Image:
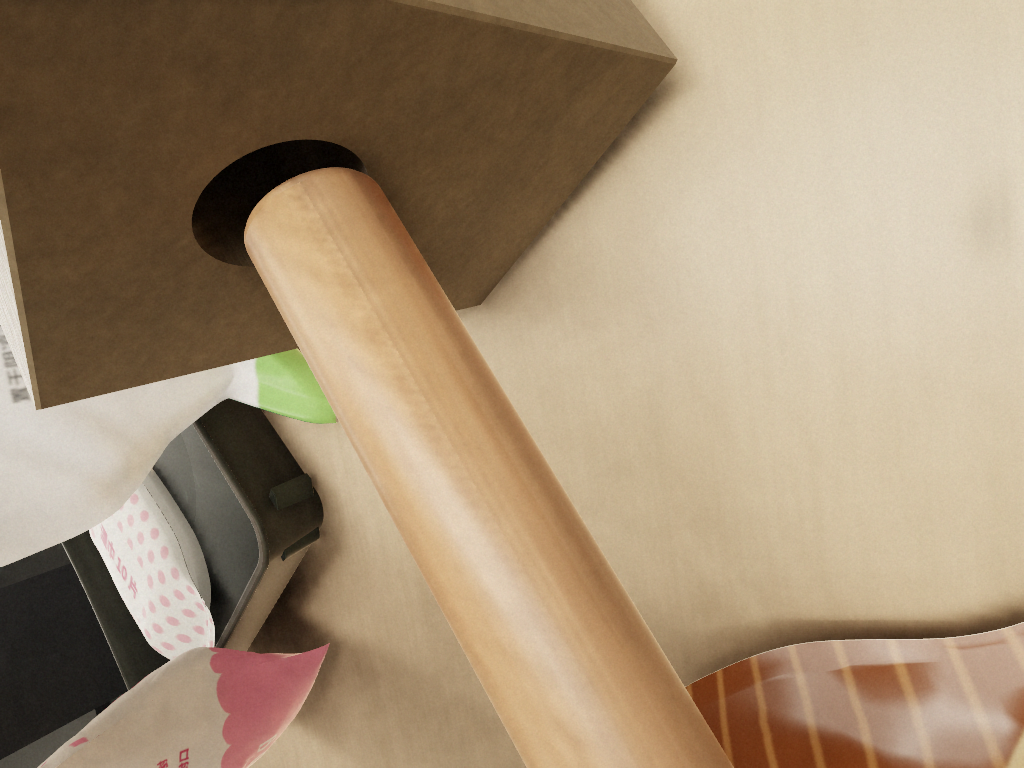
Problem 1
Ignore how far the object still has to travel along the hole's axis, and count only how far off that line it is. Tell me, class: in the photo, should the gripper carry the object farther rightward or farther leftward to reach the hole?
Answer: It should carry it farther leftward.
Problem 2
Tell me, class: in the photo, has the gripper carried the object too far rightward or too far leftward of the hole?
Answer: It has carried it too far rightward.
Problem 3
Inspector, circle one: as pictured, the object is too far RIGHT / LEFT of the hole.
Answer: Right
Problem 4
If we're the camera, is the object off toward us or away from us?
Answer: away from us
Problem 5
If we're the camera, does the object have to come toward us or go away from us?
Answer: toward us
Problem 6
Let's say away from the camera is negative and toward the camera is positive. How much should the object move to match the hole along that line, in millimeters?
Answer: +1 mm
